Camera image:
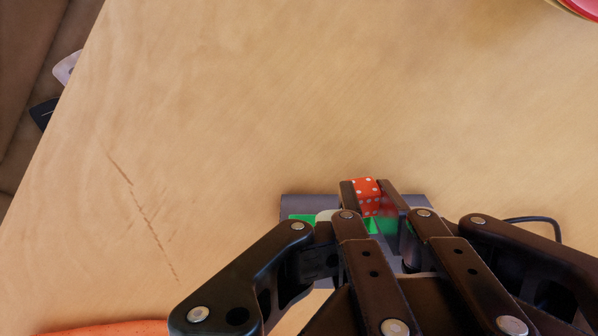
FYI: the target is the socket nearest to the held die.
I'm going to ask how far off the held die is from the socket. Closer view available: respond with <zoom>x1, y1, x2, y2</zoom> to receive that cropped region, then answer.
<zoom>300, 150, 400, 250</zoom>
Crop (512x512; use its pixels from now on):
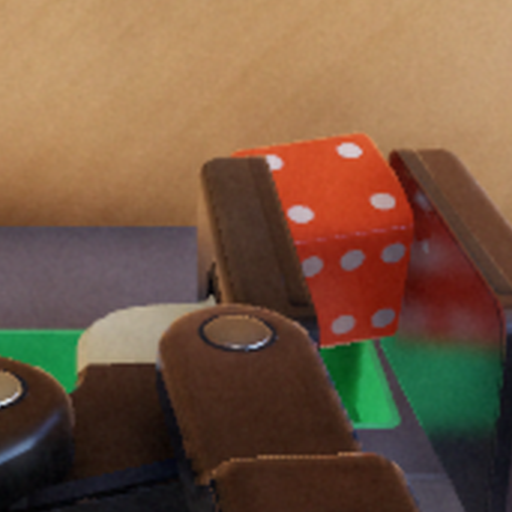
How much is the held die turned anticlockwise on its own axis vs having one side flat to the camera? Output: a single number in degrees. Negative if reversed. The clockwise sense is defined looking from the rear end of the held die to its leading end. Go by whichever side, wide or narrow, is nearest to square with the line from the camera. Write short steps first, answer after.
Across its leading end, its midline runs from [239, 311] to [381, 288]
Square to the camera, that would run from [235, 289] to [387, 310]
So it's rolled about 26° anticlockwise
So: 26
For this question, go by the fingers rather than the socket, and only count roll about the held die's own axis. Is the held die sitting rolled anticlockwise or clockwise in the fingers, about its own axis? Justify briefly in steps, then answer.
Across its leading end, its midline runs from [239, 311] to [381, 288]
Square in the fingers, that would run from [235, 301] to [386, 298]
So it's rolled about 11° anticlockwise
So: anticlockwise
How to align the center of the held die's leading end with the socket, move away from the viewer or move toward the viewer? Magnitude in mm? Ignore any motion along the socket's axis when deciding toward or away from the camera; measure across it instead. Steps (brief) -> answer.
Leading end at [310, 300], socket at [303, 376]
Gap along the axis ≈ 11.9 mm
Pushed straight in, it lands at [300, 395]
Its miss has a component of 18.3 px toward the viewer
Scale that way ≈ 5.6 px/mm
Offset = 18.3 / 5.6 = 3.3 mm
So: 3.3 mm away
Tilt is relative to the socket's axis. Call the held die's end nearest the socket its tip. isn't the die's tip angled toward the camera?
no
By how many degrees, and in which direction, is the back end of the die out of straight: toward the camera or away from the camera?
8°, toward the camera
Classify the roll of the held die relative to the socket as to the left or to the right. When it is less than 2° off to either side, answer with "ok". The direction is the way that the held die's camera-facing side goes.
right
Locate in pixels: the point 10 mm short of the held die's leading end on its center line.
[320, 224]
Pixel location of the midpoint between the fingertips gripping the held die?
[319, 239]
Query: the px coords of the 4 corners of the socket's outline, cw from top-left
[218, 333], [362, 333], [394, 423], [238, 423]
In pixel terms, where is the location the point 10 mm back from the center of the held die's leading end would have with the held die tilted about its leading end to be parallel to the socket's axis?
[319, 215]
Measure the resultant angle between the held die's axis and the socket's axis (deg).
8
